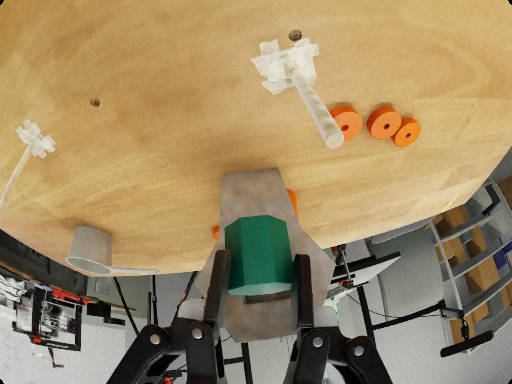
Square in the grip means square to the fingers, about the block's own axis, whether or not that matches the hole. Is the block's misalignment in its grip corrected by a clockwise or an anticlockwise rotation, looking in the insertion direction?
Clockwise
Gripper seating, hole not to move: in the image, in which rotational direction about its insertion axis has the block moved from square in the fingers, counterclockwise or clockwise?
Counterclockwise
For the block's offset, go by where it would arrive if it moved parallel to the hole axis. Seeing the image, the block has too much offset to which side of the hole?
The left
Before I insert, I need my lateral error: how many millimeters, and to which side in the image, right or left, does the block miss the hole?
4 mm, left
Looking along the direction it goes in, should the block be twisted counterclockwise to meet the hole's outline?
Yes.
